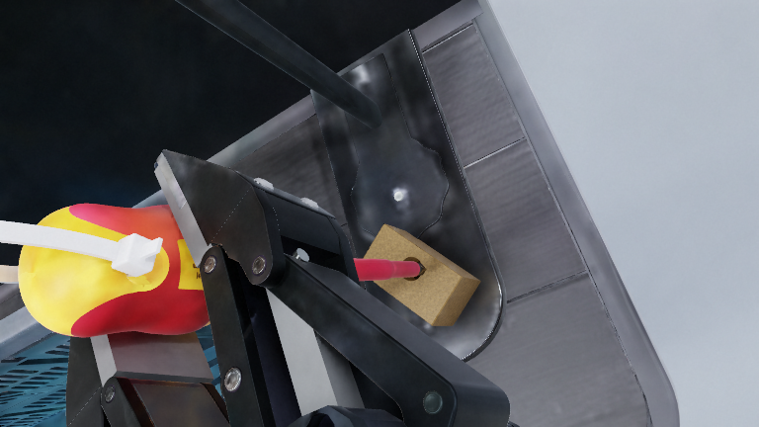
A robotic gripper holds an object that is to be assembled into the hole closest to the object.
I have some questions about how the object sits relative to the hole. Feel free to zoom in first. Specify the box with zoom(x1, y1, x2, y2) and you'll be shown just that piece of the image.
zoom(360, 230, 460, 330)
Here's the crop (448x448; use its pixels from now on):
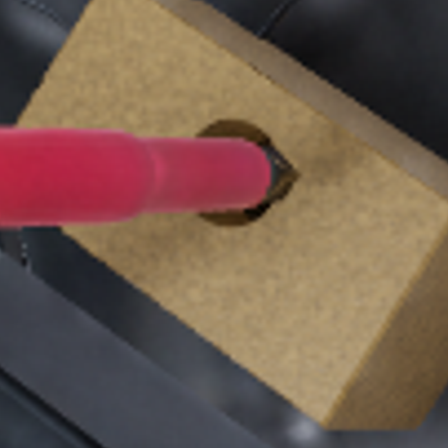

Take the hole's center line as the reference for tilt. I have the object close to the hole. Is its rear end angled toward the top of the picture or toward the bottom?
Bottom

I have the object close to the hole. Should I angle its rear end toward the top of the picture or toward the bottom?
Top

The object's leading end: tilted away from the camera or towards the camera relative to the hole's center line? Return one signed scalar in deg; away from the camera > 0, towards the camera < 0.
1.2

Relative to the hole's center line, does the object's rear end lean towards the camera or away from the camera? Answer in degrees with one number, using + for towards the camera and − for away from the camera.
1.2

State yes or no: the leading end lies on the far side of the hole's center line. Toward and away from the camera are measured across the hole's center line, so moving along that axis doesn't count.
No

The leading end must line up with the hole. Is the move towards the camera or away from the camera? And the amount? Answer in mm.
Away, 8.1 mm

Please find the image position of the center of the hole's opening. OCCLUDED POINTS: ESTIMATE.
(230, 173)

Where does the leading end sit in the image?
(295, 175)

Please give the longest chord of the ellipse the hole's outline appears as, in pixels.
110 px

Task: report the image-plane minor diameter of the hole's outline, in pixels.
99 px

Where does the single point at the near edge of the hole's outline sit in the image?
(280, 184)

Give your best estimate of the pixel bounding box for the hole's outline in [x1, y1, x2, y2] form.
[181, 118, 280, 228]

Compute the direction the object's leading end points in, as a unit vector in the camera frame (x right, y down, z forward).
[0.44, 0.08, 0.89]

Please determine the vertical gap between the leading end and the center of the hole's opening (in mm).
0.5 mm

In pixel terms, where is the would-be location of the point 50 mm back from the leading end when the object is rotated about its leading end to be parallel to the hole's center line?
(102, 130)

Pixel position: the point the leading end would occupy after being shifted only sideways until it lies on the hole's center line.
(229, 172)

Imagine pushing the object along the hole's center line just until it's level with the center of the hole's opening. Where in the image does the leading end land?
(297, 175)
